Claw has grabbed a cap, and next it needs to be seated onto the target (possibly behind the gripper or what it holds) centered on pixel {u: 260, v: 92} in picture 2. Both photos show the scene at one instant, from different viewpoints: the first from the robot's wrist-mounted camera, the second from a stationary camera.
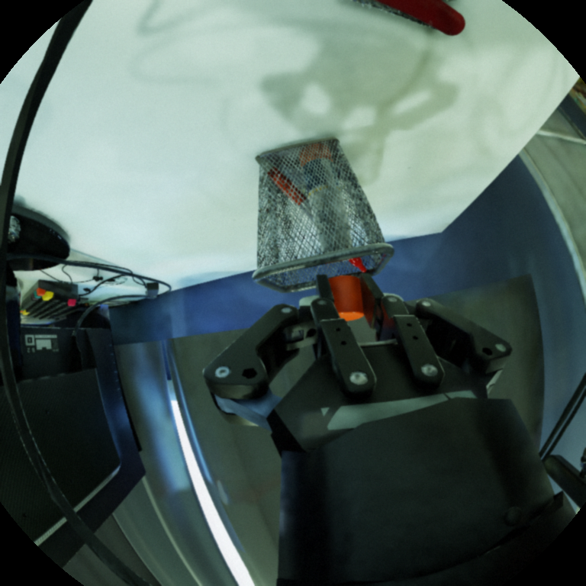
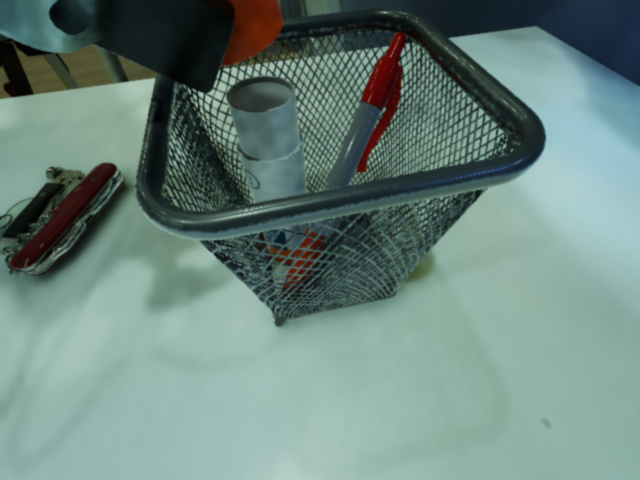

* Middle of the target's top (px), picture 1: (339, 258)
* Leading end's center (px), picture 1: (341, 282)
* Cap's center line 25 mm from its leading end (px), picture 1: (344, 317)
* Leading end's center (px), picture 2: (238, 35)
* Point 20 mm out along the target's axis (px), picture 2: (247, 22)
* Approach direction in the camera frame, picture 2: [0.02, 0.56, 0.83]
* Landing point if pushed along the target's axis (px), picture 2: (252, 96)
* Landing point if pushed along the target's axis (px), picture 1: (336, 258)
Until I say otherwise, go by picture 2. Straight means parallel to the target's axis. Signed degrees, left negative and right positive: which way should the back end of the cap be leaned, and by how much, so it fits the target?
+13°
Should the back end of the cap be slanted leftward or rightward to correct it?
It should be slanted rightward.
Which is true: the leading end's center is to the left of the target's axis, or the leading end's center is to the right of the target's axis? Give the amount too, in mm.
Left, 3.2 mm
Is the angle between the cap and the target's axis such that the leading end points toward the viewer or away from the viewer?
Away
